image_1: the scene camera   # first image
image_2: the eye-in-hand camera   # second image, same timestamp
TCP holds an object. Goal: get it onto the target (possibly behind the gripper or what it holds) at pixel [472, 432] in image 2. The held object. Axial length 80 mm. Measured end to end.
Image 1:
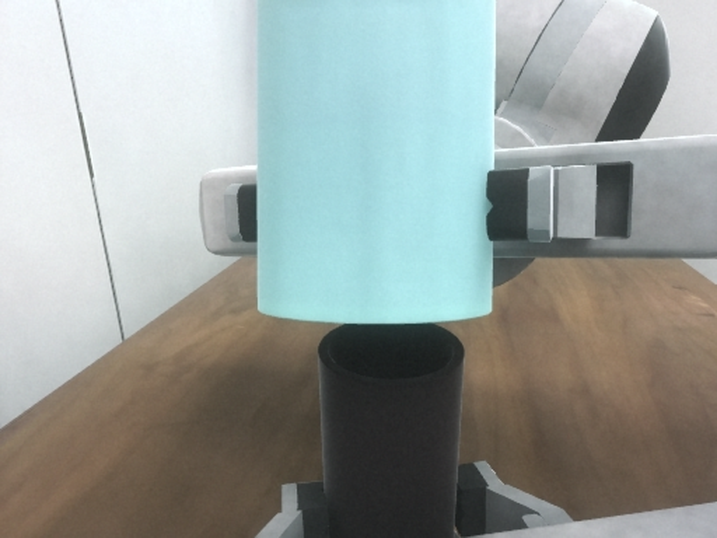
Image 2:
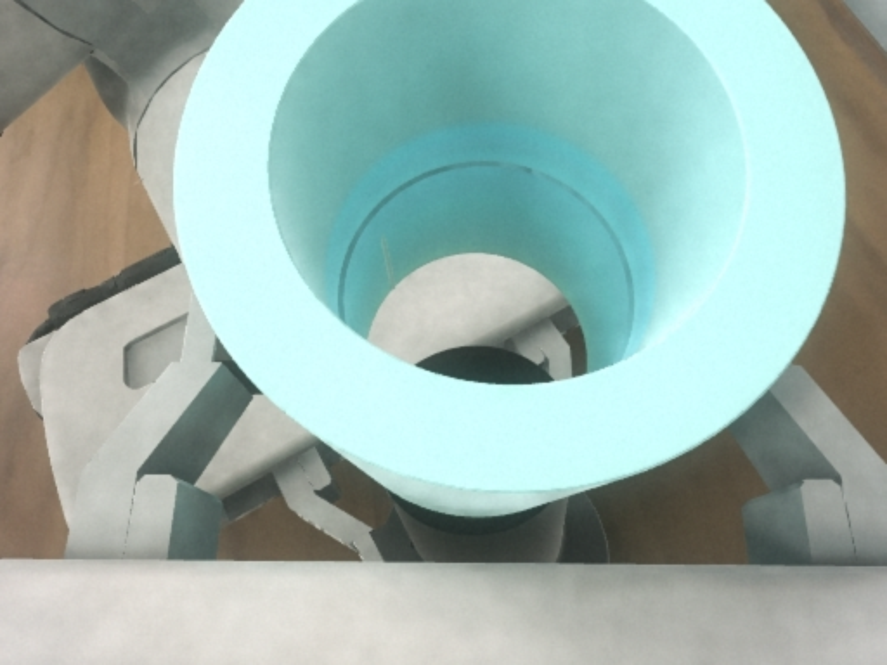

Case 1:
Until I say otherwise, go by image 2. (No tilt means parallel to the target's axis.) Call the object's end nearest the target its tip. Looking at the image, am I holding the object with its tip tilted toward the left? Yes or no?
Yes
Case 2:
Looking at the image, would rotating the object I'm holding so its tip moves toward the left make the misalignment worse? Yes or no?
Yes
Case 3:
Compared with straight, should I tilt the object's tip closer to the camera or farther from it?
Closer to the camera.
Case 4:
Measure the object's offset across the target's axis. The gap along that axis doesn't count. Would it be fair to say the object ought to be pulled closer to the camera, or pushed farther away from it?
pulled
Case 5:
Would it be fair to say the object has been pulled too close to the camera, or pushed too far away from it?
pushed
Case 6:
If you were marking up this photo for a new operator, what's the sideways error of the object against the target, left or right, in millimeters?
Right, 2.5 mm
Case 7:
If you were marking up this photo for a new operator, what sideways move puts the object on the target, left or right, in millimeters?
Left, 2.5 mm
